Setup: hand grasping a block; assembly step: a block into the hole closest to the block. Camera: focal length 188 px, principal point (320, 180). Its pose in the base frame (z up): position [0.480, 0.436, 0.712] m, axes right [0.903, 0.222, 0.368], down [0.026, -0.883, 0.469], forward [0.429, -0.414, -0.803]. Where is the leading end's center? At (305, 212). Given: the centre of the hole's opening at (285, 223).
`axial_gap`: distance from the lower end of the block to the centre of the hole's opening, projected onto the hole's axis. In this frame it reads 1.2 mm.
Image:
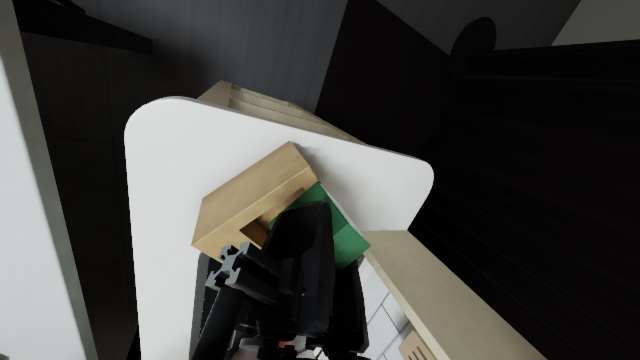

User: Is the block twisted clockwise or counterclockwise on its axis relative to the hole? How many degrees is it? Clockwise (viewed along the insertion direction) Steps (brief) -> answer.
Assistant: Across its leading end, its midline runs from (282, 231) to (328, 192)
Matched to the hole, that would run from (279, 229) to (330, 195)
So it's rolled about 8° counterclockwise
Answer: 8° counterclockwise
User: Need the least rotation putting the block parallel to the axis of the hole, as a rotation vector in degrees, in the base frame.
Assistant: [-1, 0, 0]
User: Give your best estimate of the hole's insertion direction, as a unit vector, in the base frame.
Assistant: [0.00, 0.00, -1.00]
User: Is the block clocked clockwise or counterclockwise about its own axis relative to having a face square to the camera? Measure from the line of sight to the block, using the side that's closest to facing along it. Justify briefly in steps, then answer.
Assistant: Across its leading end, its midline runs from (282, 231) to (328, 192)
Square to the camera, that would run from (277, 226) to (332, 198)
So it's rolled about 18° counterclockwise
Answer: Counterclockwise
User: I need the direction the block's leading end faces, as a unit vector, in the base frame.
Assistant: [0.00, 0.01, -1.00]
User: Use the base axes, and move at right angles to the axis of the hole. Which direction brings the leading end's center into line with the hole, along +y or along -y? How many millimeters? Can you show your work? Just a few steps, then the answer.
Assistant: Move right ≈ -13.7 mm, along [0.89, 0.45, 0.00]
Move farther from the camera ≈ 2.5 mm, along [0.45, -0.89, 0.00]
y: -13.7 × 0.45 + 2.5 × -0.89 = -8.4 mm
Answer: 8.4 mm -y
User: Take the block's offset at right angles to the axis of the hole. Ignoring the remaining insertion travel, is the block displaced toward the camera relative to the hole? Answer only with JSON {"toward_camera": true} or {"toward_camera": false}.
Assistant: {"toward_camera": true}
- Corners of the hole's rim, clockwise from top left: (238, 230), (302, 186), (324, 217), (270, 254)
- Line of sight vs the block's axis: 43°
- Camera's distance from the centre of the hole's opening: 12.2 cm
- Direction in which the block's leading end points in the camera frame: [-0.37, -0.48, 0.80]
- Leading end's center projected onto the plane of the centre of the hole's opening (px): (304, 211)
